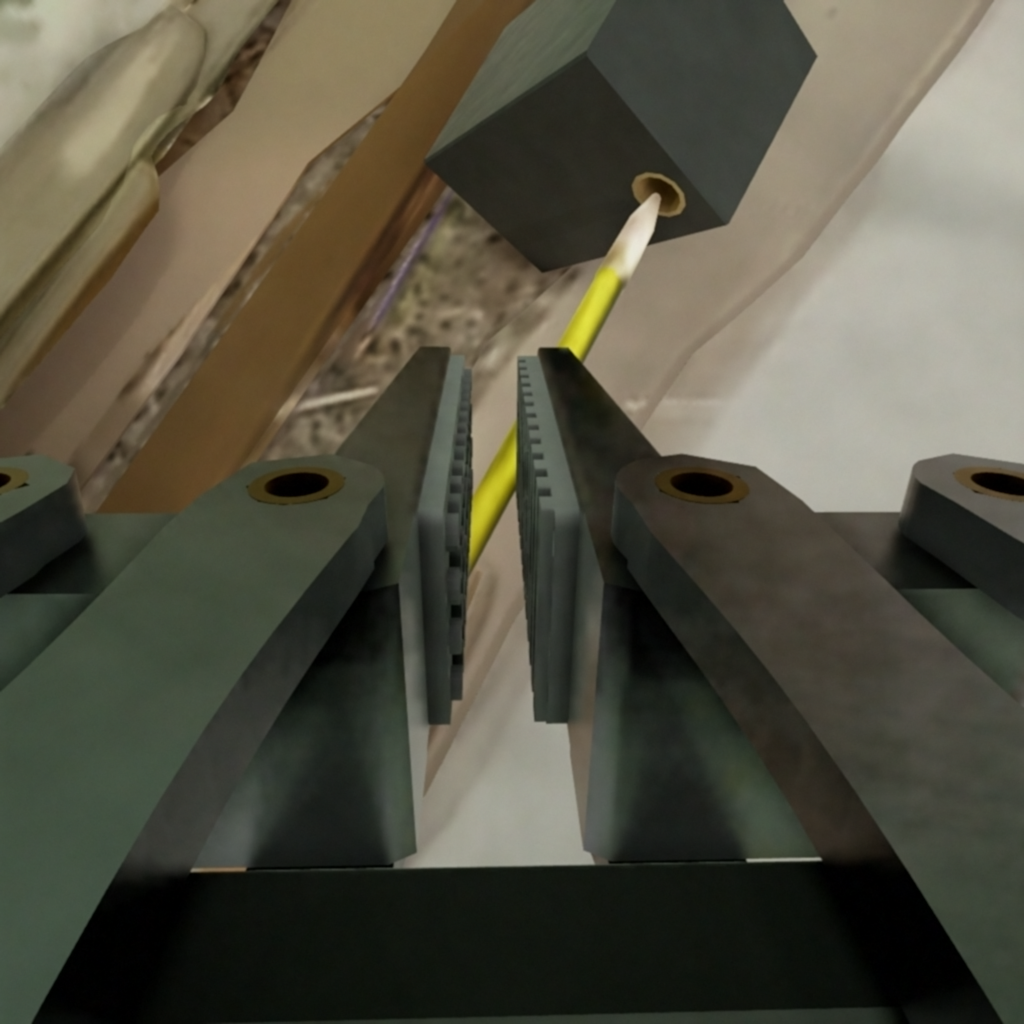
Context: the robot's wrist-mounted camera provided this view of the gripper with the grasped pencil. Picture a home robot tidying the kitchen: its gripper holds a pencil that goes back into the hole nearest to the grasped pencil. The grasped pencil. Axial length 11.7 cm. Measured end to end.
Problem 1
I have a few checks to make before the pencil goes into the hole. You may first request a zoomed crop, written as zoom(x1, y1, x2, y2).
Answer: zoom(520, 110, 740, 330)
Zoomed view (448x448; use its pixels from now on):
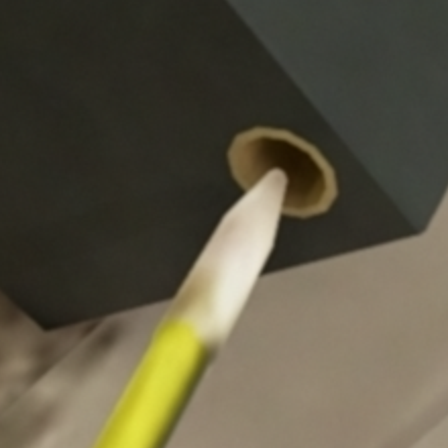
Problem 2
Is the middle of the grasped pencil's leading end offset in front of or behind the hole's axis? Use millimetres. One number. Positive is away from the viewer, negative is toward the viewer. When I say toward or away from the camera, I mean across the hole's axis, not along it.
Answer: 0
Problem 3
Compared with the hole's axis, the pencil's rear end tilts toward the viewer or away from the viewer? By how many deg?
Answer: toward, 14°
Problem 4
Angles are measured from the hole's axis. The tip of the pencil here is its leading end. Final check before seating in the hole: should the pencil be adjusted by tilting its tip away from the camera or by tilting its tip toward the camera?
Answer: It should be adjusted by tilting its tip 14° toward the camera.
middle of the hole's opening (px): x=281, y=173
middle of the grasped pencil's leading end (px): x=277, y=177
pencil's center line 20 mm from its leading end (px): x=198, y=321
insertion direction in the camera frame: [0.47, -0.87, 0.14]
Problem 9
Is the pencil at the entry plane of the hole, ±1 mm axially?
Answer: yes
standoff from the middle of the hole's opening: 1 mm
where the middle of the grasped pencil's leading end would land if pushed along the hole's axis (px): x=280, y=171
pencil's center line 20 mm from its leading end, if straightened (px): x=183, y=348
